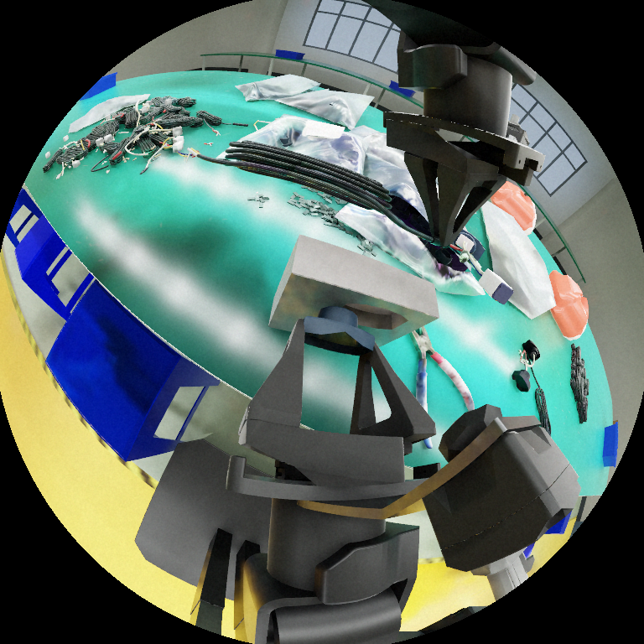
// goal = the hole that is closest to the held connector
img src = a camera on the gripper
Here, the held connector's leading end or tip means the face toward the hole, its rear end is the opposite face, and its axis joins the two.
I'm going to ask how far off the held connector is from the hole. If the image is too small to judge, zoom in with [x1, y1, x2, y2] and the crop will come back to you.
[210, 170, 440, 400]
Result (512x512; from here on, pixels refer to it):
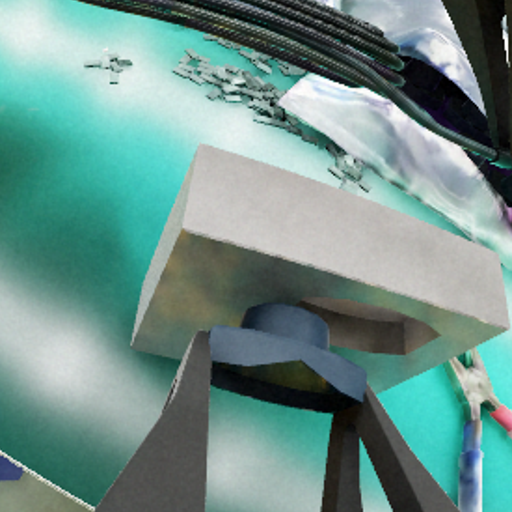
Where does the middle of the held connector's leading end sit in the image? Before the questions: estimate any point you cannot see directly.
(286, 319)
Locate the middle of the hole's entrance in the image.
(361, 329)
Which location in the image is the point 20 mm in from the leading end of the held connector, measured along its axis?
(277, 379)
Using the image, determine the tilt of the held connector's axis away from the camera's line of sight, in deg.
65°
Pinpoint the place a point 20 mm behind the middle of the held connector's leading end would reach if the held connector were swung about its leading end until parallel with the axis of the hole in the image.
(283, 379)
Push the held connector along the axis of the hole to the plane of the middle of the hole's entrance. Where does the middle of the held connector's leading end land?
(287, 306)
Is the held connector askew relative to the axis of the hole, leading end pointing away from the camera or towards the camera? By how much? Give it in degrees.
Towards, 1°
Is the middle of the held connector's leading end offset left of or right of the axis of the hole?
Left
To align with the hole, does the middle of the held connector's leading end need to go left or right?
Right
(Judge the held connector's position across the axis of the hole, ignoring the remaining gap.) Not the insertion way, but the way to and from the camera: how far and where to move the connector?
15.4 mm farther from the camera
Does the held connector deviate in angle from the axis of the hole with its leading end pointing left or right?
Right
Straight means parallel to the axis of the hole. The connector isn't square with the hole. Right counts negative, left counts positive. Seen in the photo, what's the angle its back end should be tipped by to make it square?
-5°
